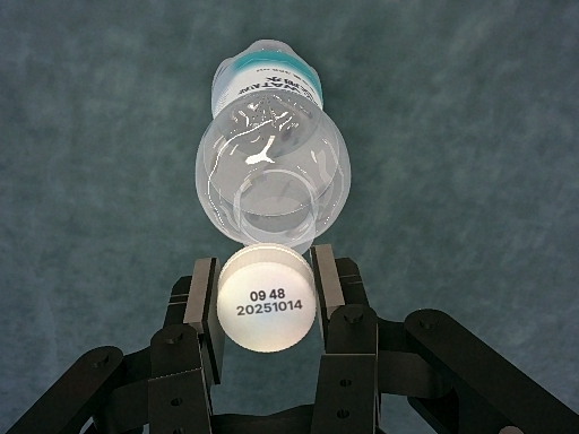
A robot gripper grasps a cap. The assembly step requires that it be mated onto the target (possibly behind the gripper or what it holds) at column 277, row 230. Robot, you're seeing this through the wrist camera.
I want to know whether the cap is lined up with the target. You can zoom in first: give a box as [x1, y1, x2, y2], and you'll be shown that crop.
[140, 140, 380, 380]
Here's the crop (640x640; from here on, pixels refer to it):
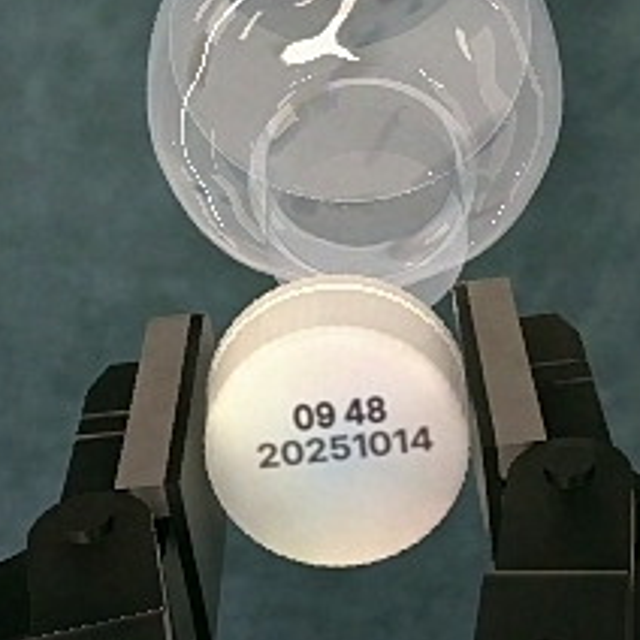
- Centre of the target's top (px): [367, 241]
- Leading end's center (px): [338, 396]
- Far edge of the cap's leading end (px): [345, 513]
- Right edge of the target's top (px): [468, 235]
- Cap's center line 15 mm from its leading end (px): [337, 453]
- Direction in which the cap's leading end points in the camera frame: [-0.03, -0.31, 0.95]
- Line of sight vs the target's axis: 29°
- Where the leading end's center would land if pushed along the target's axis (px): [334, 317]
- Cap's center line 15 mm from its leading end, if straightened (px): [341, 473]
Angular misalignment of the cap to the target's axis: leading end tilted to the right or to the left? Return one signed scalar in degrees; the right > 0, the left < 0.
1
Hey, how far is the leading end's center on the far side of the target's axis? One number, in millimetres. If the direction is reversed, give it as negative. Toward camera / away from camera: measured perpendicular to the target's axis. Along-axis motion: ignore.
10.5
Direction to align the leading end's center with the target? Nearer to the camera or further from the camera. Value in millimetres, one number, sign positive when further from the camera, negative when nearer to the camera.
-10.5
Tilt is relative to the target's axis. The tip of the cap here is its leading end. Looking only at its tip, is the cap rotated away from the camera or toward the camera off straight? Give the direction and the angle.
Away from the camera, 10°
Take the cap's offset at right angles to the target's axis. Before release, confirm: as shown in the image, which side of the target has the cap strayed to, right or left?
Left
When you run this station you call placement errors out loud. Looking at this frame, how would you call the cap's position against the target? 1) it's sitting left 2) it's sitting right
1
